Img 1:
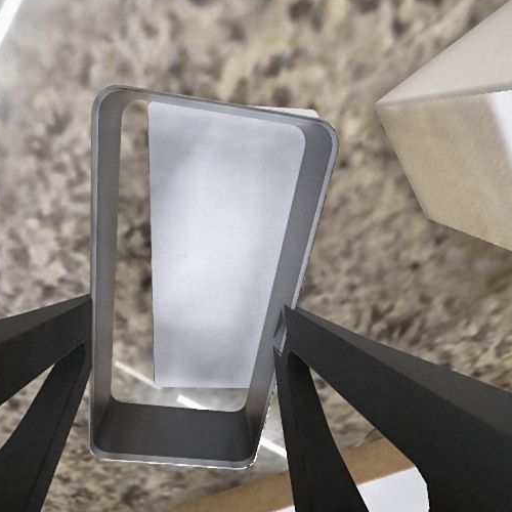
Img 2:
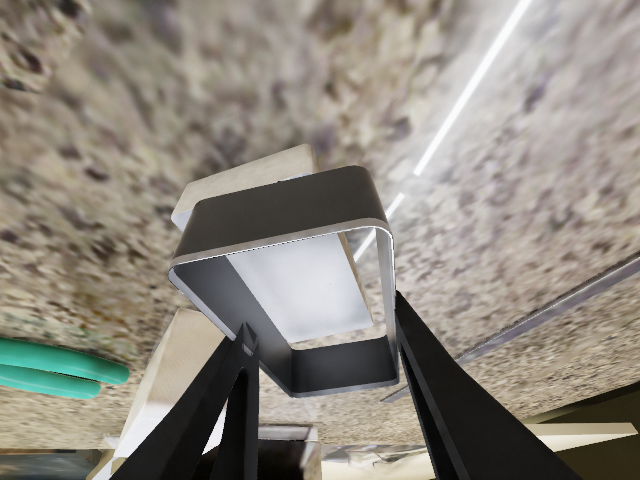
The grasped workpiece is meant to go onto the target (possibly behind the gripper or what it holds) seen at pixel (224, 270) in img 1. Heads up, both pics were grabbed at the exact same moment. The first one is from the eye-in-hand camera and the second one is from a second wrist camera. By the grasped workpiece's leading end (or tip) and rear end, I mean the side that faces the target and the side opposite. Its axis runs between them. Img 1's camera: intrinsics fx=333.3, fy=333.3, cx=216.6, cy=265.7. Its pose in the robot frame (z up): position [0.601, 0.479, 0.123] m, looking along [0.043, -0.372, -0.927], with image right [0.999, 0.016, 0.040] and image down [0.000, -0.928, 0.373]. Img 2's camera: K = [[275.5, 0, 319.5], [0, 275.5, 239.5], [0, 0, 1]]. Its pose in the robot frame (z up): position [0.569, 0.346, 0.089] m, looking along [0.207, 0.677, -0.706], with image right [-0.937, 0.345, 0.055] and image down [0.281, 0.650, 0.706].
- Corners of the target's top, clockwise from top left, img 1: x=146, y=97, x=322, y=109, x=279, y=389, x=152, y=387
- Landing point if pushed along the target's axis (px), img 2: x=316, y=276

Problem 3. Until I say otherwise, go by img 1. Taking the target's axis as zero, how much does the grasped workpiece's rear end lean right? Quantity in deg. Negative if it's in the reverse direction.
-0.2
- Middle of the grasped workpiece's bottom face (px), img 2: x=317, y=290
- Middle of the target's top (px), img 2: x=297, y=285
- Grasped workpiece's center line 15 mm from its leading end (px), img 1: x=193, y=307
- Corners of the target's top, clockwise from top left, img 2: x=165, y=215, x=313, y=167, x=375, y=326, x=288, y=344

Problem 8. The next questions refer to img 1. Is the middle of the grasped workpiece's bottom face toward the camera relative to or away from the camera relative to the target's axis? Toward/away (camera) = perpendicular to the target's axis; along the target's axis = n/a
Away

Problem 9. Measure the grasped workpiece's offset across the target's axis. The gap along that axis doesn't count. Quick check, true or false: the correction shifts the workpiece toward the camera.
True
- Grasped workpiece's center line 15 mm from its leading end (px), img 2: x=319, y=324
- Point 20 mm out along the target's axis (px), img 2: x=297, y=328
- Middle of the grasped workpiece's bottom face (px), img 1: x=194, y=285

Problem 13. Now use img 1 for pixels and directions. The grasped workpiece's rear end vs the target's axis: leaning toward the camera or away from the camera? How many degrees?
0.0 degrees
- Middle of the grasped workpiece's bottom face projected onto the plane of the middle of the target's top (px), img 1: x=195, y=276

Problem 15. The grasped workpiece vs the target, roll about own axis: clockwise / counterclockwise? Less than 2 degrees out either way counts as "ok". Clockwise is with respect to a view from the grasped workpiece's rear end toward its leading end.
Clockwise

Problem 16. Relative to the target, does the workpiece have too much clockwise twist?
Yes.
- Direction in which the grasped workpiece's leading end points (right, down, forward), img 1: [-0.04, -0.37, 0.93]
